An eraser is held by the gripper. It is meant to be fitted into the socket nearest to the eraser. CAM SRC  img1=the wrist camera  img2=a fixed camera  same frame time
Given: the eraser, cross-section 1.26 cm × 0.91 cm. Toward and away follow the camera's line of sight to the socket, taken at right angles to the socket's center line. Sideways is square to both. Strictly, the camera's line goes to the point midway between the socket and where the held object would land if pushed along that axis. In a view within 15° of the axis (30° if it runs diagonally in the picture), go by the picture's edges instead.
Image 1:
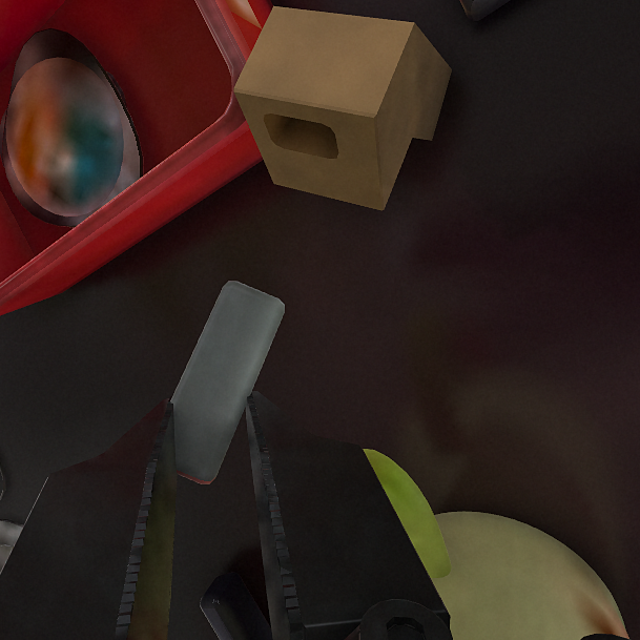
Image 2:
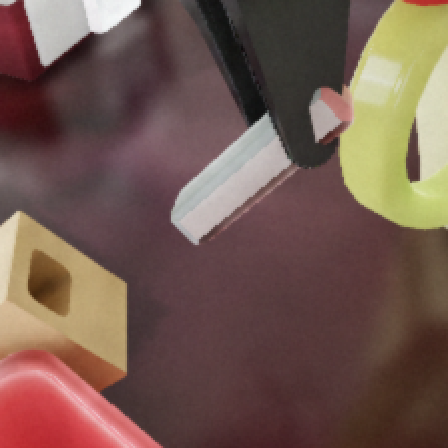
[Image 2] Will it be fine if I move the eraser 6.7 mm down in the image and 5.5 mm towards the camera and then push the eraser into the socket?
No. That move goes the wrong way. Tilt the eraser's back end 4.2° down in the image, pivoting on its leading end. Twist it 19.1° counterclockwise, as seen from its back end. Move the eraser 6.7 mm up in the image and 5.5 mm towards the camera. Then push it straight in.

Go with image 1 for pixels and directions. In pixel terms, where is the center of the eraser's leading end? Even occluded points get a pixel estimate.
[256, 293]

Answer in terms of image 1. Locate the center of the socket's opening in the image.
[301, 136]

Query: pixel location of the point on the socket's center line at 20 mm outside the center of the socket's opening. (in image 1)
[260, 227]

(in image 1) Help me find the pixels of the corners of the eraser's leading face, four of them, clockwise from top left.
[228, 274], [288, 299], [283, 311], [227, 288]

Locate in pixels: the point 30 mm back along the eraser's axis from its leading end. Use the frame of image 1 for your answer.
[192, 440]

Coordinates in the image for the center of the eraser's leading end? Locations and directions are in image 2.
[186, 222]

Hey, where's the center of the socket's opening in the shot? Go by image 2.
[50, 282]

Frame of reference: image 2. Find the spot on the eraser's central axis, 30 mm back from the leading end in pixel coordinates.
[311, 114]

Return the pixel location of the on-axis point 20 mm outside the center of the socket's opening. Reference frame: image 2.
[117, 230]

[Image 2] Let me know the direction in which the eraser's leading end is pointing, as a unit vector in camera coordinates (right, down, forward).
[-0.62, 0.54, 0.57]

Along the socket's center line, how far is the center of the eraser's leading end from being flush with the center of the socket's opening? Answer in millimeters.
30.0 mm

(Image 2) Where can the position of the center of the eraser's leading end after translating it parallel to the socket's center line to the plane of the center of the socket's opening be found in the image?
[81, 299]

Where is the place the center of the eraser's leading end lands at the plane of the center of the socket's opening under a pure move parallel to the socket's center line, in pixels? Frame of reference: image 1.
[313, 163]

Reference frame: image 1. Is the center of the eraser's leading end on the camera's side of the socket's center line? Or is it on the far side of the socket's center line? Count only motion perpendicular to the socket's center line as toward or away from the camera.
Far side

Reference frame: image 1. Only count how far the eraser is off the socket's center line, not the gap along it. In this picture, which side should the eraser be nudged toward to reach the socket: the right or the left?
It should be nudged toward the left.

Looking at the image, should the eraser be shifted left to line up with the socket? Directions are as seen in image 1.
Yes
